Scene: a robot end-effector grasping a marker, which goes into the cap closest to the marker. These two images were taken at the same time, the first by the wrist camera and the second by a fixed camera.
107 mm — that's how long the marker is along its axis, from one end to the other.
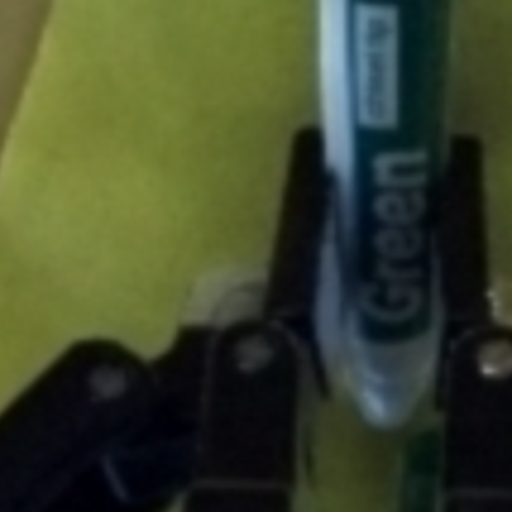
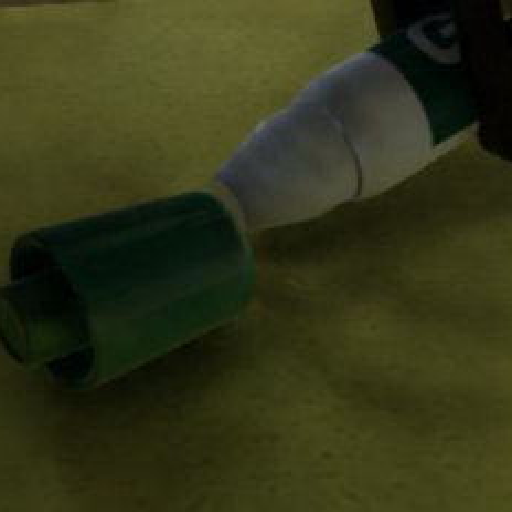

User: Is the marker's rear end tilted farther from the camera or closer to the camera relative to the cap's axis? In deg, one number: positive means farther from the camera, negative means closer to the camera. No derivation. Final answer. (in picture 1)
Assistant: -12.9

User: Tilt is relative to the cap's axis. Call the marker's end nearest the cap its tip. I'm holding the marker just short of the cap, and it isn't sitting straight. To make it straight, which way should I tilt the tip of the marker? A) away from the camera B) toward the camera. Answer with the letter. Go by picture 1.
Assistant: B

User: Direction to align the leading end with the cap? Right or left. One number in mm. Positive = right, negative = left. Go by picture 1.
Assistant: 10

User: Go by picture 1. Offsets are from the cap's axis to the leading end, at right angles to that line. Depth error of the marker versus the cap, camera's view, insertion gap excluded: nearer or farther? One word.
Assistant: farther
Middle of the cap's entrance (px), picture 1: (442, 453)
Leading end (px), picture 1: (387, 411)
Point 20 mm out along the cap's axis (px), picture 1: (445, 366)
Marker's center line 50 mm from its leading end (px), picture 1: (386, 199)
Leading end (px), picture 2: (227, 206)
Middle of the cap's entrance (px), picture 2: (217, 252)
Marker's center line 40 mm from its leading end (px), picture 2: (455, 74)
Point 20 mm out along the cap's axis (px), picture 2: (344, 206)
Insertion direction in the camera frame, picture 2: [-0.73, 0.36, -0.58]
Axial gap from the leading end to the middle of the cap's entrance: 9 mm
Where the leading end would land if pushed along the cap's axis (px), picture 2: (170, 225)
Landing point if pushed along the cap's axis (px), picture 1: (387, 447)

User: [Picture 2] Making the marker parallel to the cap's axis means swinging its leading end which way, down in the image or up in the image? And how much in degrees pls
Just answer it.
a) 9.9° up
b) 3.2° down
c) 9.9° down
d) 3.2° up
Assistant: a
